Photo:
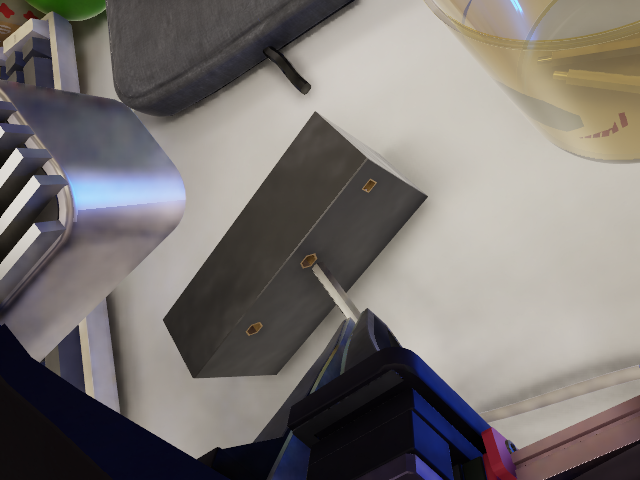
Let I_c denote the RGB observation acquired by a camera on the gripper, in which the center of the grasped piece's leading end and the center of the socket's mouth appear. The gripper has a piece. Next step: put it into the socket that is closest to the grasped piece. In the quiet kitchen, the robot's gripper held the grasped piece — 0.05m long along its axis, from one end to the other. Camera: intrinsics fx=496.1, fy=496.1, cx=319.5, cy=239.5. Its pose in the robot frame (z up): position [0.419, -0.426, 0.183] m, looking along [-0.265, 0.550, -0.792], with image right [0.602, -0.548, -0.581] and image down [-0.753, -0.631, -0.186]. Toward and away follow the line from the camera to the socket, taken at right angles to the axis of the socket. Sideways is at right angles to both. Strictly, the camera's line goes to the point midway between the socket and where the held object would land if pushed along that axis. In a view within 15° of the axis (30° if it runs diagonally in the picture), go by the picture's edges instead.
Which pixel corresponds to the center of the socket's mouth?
[308, 261]
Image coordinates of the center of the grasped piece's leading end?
[317, 266]
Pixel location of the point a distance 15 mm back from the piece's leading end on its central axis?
[339, 296]
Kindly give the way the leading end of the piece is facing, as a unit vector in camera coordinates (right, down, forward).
[-0.51, -0.67, 0.54]
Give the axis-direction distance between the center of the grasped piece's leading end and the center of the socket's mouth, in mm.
3
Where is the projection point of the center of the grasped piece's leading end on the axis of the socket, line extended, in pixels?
[312, 265]
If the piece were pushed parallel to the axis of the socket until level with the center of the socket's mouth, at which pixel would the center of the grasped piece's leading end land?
[314, 262]
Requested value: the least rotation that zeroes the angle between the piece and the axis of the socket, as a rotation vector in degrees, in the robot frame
[0, 0, 3]
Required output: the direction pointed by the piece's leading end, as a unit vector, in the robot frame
[0.06, 1.00, -0.01]
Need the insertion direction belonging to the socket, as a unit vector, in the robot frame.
[0.00, 1.00, 0.00]
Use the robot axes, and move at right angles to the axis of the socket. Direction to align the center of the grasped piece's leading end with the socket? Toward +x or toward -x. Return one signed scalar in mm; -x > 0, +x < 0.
0
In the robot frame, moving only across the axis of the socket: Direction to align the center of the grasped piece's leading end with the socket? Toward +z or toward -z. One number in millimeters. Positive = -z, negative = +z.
-3
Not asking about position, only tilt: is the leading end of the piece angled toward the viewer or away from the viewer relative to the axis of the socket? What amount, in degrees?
1° toward
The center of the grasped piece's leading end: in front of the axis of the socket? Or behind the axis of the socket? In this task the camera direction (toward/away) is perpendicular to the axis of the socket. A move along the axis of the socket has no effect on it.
Behind
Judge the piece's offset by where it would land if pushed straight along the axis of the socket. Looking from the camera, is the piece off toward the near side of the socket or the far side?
Far side
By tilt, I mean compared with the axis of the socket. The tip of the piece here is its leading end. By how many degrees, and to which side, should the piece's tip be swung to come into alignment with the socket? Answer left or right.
3 degrees, left
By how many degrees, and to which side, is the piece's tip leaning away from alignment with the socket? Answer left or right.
3 degrees, right
